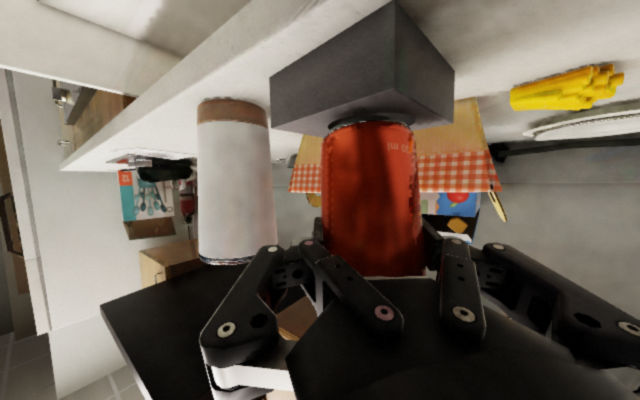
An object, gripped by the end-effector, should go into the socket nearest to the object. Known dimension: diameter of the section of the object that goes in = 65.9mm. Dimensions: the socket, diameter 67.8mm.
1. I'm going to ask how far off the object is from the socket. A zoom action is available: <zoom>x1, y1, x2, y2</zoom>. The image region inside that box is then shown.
<zoom>200, 40, 510, 350</zoom>
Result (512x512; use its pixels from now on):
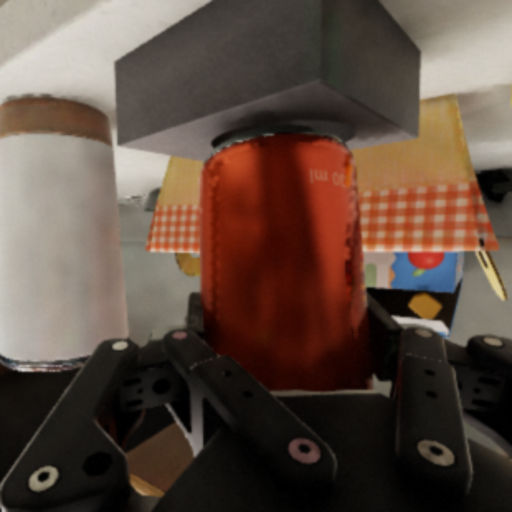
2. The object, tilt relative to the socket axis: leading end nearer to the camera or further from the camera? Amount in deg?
further, 13 degrees
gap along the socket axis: 10 mm
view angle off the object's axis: 65 degrees
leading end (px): (272, 154)
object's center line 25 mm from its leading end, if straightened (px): (273, 211)
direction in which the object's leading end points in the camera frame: [-0.02, -0.99, 0.15]
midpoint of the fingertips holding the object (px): (271, 304)
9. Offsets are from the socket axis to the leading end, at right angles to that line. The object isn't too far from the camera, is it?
No, it isn't.
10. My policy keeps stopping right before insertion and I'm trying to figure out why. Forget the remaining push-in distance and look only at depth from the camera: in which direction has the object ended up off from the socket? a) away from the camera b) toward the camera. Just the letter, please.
b
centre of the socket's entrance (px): (280, 141)
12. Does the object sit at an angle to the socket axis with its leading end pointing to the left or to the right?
left
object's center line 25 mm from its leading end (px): (275, 209)
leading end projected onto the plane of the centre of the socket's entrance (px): (272, 132)
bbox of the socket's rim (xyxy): [211, 120, 356, 156]
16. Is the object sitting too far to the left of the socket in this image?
Yes
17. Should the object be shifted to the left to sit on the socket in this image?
No
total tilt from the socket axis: 13 degrees
